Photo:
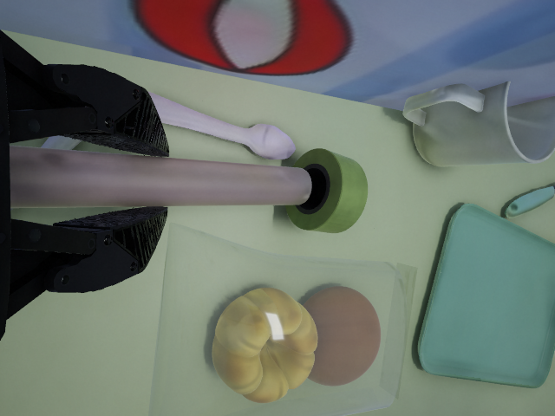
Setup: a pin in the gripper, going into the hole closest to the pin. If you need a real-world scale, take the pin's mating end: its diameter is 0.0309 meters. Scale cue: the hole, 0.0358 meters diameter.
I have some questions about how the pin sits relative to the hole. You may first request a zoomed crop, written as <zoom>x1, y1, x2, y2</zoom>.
<zoom>190, 80, 370, 260</zoom>
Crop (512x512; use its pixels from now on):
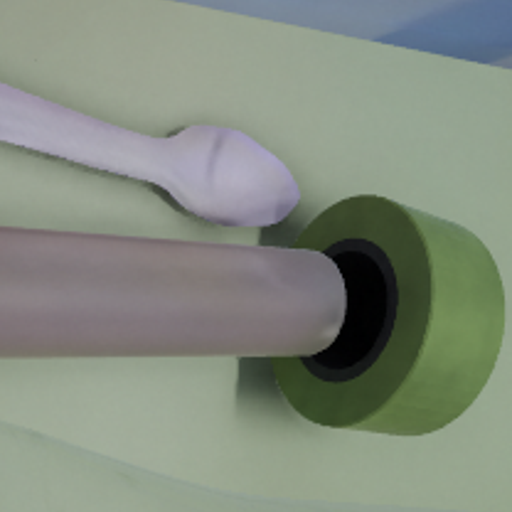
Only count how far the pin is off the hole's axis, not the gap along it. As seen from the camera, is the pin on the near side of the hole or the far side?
far
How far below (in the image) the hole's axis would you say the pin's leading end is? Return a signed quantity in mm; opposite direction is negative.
0
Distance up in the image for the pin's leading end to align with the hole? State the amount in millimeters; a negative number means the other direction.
0
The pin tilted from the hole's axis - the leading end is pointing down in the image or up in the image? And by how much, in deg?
9 deg up
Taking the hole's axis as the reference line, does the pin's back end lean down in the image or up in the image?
Down
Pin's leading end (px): (314, 303)
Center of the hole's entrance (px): (341, 310)
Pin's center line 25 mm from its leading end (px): (243, 300)
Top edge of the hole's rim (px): (356, 249)
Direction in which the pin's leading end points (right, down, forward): [0.81, -0.01, 0.59]
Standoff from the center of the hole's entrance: 8 mm
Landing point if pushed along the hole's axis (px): (335, 308)
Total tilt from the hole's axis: 9 deg
